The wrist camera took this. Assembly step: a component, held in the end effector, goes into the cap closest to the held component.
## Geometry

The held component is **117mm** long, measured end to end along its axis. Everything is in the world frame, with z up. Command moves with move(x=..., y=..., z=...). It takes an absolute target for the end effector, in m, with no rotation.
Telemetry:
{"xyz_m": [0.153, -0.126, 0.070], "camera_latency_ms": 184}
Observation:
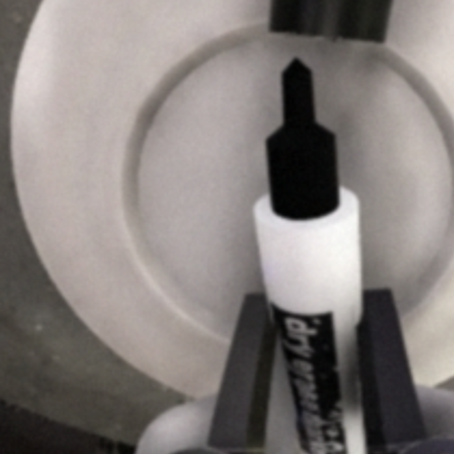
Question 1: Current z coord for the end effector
0.070
